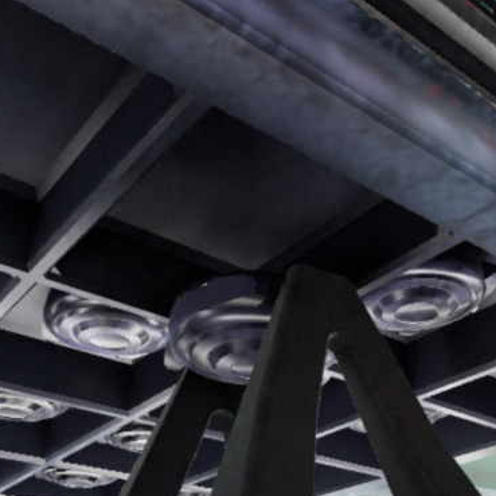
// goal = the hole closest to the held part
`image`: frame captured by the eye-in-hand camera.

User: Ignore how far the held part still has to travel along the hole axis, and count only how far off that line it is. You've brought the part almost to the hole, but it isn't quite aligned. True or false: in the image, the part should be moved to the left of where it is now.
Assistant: True
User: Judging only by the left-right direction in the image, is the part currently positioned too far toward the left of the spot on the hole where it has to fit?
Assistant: No
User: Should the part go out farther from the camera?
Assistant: No
